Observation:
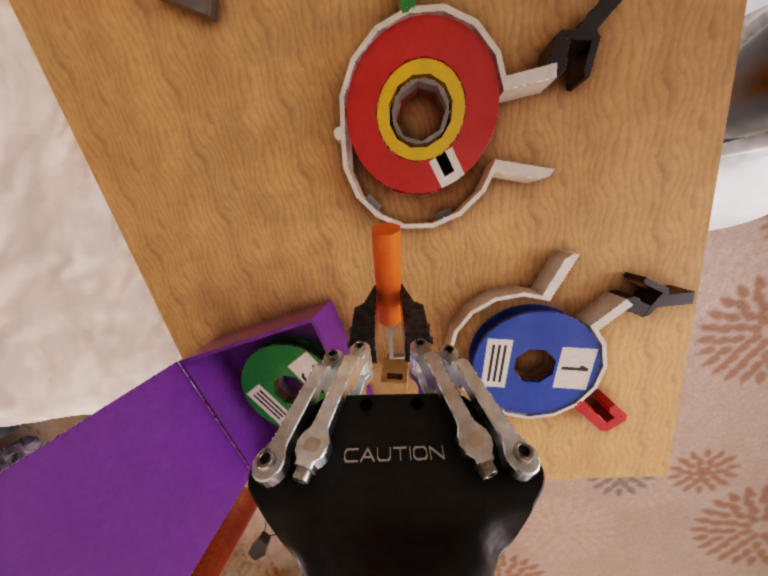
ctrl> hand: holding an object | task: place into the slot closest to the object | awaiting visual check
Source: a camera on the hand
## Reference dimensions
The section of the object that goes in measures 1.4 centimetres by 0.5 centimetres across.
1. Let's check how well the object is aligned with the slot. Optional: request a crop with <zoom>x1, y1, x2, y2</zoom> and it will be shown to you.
<zoom>340, 310, 440, 410</zoom>
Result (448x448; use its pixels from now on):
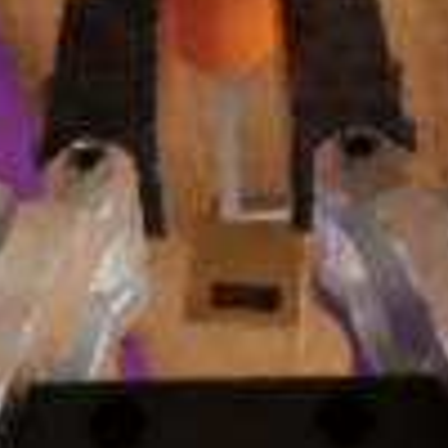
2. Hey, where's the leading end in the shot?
[254, 210]
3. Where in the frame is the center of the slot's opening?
[244, 297]
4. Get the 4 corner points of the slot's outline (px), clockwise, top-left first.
[210, 282], [281, 286], [279, 312], [207, 308]
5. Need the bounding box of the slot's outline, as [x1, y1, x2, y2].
[207, 282, 281, 312]
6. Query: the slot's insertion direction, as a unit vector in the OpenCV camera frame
[0.06, 0.81, 0.59]
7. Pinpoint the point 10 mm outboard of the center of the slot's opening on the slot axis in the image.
[243, 269]
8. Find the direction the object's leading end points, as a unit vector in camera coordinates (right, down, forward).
[0.05, 0.79, 0.62]
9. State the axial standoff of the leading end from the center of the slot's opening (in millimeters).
26 mm
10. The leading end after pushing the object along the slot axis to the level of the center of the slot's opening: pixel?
[257, 285]
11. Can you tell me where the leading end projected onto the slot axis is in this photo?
[240, 222]
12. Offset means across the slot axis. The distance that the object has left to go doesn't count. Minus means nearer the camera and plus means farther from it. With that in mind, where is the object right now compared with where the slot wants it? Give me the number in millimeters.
+3 mm
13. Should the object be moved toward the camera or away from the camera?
toward the camera
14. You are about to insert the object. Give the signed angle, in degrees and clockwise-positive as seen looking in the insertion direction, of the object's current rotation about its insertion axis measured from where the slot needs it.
-8°
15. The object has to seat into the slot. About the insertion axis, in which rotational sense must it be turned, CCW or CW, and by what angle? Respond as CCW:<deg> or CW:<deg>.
CW:8
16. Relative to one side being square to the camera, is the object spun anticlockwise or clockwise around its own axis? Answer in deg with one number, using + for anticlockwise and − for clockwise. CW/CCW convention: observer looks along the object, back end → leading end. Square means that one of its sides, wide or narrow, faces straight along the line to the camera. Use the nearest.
3
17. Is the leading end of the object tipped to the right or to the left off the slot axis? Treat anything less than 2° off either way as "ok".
ok
